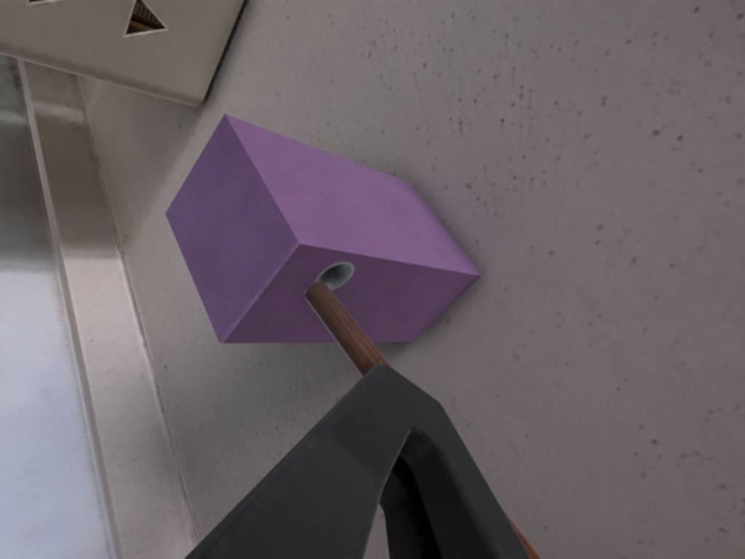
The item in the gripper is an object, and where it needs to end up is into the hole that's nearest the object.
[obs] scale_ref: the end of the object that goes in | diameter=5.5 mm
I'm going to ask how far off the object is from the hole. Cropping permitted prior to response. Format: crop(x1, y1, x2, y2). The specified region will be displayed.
crop(150, 140, 390, 380)
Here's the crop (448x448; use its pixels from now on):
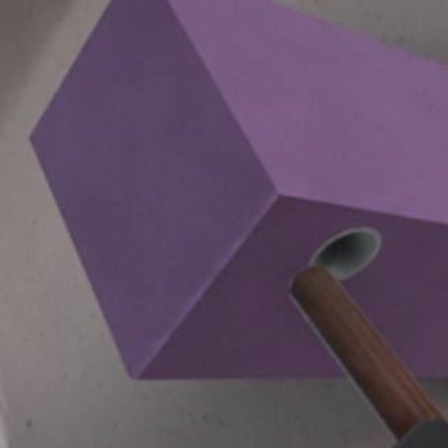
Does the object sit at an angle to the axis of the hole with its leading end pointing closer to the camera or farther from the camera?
closer
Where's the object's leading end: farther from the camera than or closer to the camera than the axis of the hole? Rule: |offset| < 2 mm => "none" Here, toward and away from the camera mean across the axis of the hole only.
closer
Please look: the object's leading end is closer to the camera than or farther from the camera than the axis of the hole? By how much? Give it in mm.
closer, 18.3 mm
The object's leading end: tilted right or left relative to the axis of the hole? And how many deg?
left, 7.0°
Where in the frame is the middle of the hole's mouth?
[344, 255]
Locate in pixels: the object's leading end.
[304, 276]
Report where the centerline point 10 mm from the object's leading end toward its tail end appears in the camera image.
[360, 350]
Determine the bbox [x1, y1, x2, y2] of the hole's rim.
[312, 231, 376, 279]
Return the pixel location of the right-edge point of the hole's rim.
[375, 238]
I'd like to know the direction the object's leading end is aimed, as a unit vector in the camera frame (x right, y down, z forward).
[-0.60, -0.74, 0.32]
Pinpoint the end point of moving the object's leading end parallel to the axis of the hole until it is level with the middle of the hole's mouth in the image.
[262, 202]
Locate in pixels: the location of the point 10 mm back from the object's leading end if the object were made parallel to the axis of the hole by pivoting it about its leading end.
[346, 352]
